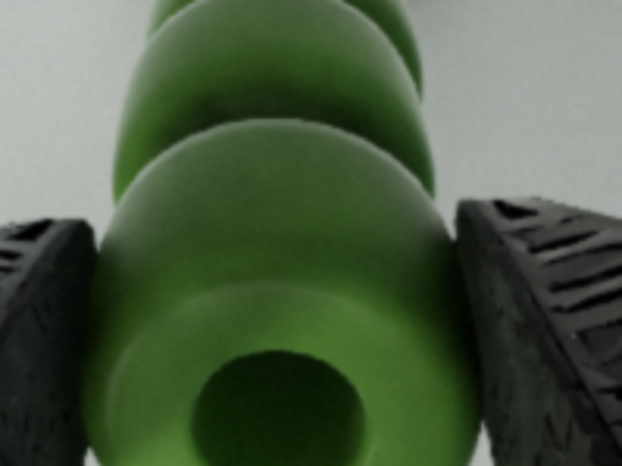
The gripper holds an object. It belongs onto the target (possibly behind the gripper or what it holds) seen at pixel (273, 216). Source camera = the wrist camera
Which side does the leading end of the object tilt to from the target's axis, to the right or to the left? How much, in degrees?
1.0 deg right
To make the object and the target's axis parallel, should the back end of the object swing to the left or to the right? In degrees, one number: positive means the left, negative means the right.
-1.0
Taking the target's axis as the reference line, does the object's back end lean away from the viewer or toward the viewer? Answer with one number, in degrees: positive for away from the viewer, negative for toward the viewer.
0.0
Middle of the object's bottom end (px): (276, 258)
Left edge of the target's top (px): (118, 220)
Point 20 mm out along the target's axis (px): (281, 376)
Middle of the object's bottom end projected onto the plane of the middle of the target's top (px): (274, 214)
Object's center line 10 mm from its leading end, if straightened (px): (280, 339)
